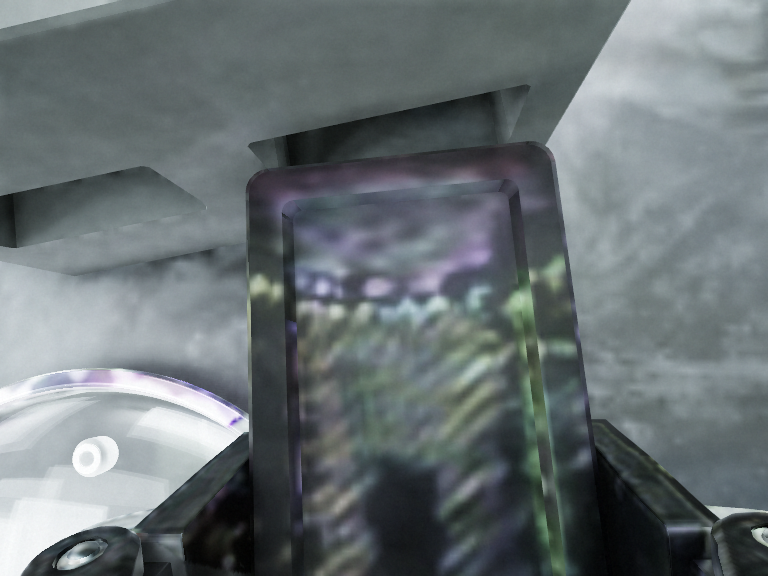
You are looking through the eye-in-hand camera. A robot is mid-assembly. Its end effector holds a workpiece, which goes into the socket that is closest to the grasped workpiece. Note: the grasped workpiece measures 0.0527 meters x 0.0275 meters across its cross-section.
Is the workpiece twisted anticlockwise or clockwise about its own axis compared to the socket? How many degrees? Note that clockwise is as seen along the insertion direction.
0 degrees
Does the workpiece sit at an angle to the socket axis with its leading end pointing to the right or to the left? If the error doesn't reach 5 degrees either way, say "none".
right
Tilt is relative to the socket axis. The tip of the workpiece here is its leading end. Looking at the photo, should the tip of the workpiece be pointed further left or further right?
It should be pointed further left.
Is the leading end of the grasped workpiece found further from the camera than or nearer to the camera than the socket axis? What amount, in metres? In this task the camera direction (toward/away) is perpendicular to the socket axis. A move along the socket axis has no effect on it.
0.0073 m nearer
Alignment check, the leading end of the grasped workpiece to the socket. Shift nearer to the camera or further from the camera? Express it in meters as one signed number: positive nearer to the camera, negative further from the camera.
-0.0073
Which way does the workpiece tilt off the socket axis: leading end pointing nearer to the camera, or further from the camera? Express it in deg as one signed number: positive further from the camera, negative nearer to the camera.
3
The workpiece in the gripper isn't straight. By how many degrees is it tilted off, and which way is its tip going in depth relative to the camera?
3°, tip away from the camera
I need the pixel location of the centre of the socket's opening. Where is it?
(391, 146)
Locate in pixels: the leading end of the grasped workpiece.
(399, 183)
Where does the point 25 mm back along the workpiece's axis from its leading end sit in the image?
(409, 309)
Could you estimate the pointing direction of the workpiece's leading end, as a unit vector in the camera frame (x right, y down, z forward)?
[-0.06, -0.98, 0.18]
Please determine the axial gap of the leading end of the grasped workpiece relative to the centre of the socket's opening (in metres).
0.0112
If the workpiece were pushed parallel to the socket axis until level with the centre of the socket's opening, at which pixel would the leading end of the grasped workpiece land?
(389, 131)
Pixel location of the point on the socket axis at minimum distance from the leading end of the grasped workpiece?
(400, 195)
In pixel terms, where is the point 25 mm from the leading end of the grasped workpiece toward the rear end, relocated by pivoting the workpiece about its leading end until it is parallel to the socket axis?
(423, 308)
